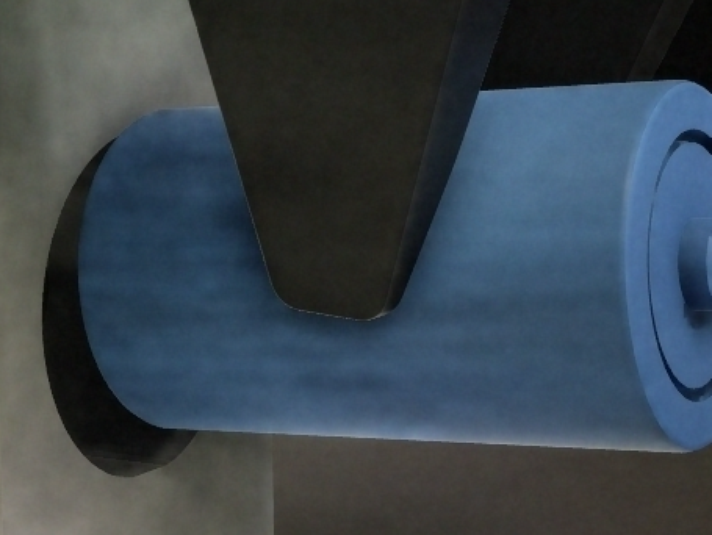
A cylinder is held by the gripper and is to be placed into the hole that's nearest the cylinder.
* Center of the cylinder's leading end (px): (166, 268)
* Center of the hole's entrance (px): (145, 302)
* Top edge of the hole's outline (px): (158, 128)
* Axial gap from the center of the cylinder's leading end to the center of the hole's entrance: 0.19 cm
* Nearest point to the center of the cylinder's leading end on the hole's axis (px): (160, 303)
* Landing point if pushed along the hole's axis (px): (151, 267)
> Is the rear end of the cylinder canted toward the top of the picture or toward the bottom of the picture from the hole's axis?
Up
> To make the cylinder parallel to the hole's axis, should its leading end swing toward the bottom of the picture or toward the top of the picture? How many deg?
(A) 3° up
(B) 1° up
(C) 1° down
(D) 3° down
A
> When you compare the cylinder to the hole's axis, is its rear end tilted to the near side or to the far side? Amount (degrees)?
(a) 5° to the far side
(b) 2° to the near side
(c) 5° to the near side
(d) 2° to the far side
b
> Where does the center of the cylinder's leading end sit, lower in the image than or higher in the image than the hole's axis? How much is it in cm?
Higher, 0.38 cm
